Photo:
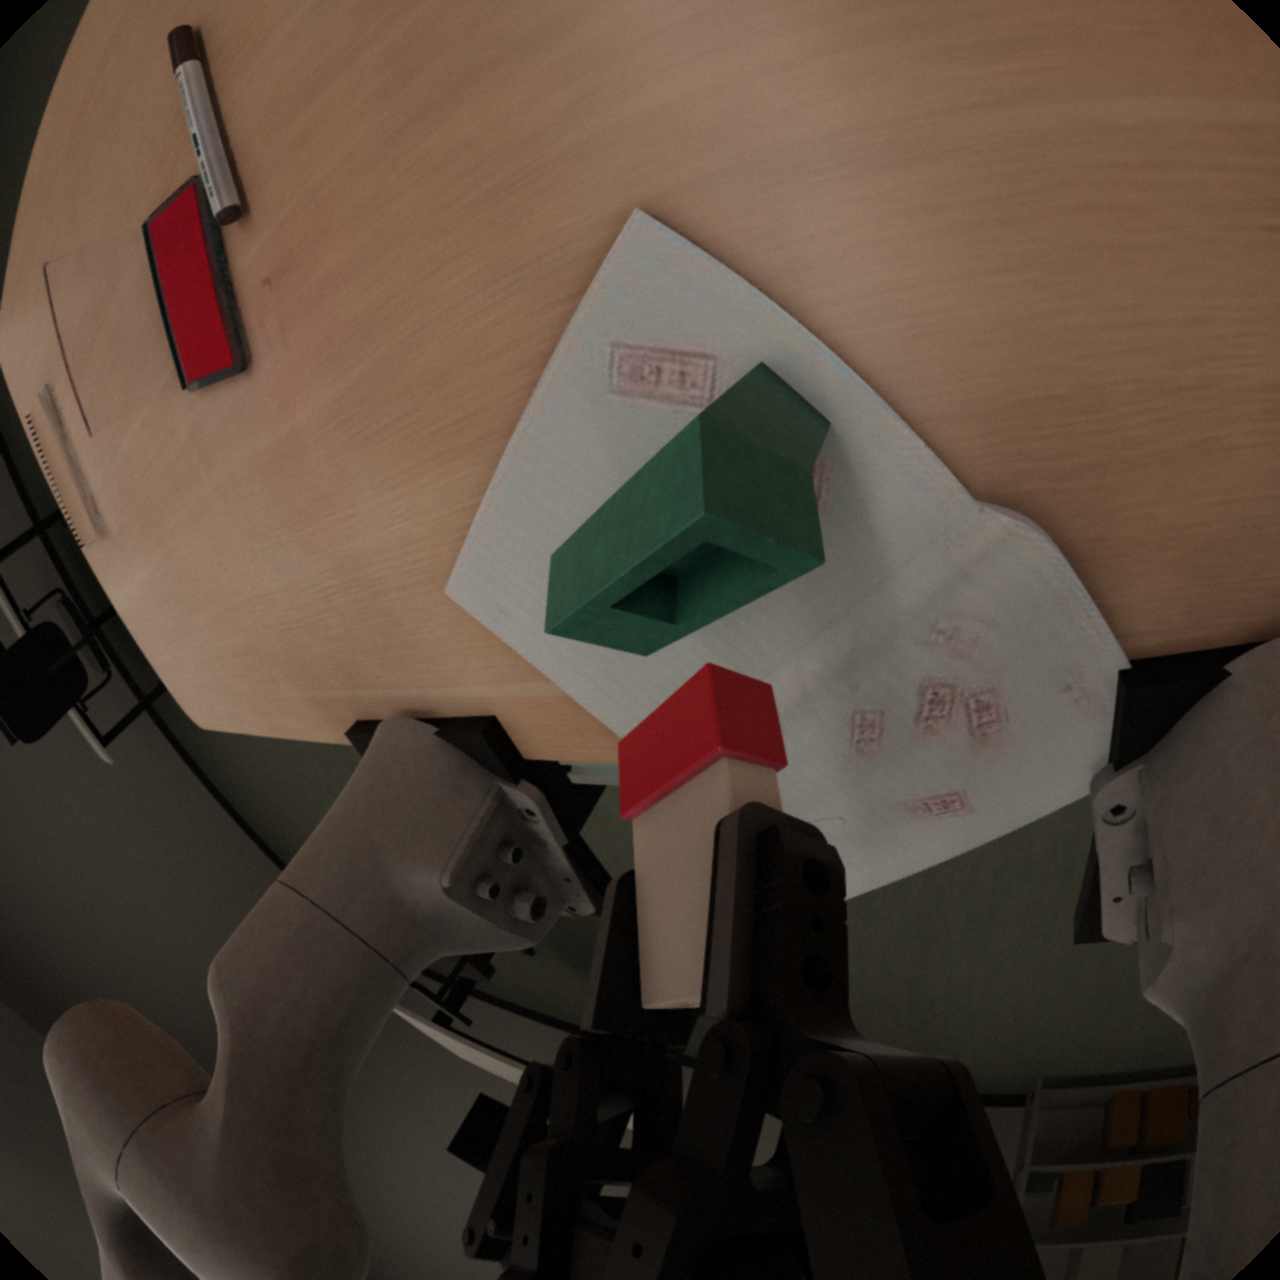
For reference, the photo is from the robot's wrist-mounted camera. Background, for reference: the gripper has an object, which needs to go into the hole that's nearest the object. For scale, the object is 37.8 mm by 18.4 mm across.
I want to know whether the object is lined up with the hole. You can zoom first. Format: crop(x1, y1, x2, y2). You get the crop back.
crop(460, 420, 970, 930)
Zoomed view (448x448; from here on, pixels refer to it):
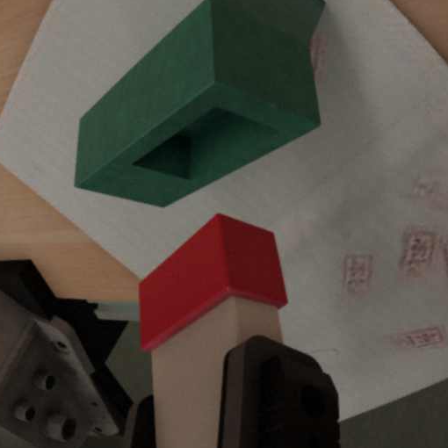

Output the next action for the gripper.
Tilt the object's back end 5° to the left and 18° away from the viewer, pivoting on its leading end. Then slide it straight in.
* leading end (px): (202, 259)
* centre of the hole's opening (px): (201, 148)
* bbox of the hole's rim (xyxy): [131, 106, 281, 180]
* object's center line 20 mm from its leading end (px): (210, 327)
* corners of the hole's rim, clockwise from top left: (131, 164), (215, 106), (281, 131), (191, 180)
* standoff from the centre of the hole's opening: 32.4 mm
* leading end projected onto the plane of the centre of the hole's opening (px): (200, 149)
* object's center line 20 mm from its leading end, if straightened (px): (203, 333)
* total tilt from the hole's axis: 18°
